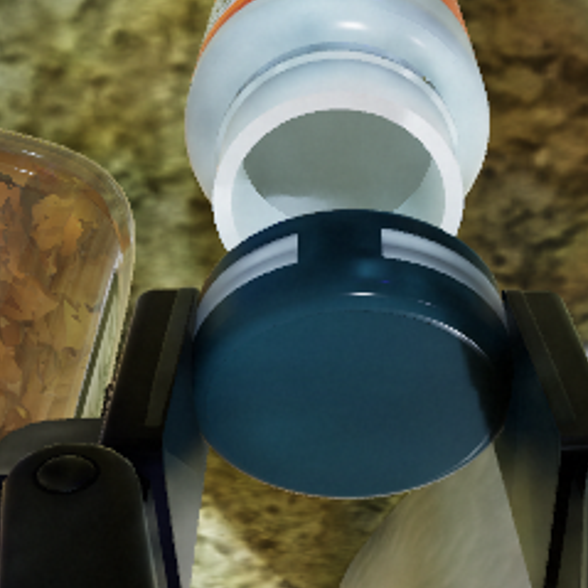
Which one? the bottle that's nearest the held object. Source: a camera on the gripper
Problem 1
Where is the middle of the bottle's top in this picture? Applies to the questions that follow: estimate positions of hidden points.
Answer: [338, 205]
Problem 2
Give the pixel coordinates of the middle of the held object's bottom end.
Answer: [349, 325]
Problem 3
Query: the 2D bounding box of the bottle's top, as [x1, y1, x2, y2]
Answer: [213, 92, 463, 306]
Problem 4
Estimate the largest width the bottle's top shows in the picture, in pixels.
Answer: 250 px
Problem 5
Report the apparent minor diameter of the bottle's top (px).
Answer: 214 px
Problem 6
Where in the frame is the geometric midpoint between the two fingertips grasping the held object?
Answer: [350, 351]
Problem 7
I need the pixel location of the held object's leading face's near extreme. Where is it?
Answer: [346, 206]
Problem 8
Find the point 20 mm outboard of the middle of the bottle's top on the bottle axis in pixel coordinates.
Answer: [339, 285]
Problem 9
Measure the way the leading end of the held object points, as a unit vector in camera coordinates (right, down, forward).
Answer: [-0.07, -0.78, 0.63]
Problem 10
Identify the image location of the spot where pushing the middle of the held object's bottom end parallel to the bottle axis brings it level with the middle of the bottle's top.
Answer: [346, 219]
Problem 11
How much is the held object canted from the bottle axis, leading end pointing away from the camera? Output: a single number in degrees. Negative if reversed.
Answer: -9.3
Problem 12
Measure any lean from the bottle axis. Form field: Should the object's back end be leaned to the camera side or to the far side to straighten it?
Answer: The back end should be leaned 9.3° to the camera side.
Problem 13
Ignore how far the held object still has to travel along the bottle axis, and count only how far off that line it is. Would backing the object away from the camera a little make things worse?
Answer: Yes
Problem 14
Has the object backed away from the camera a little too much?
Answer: Yes
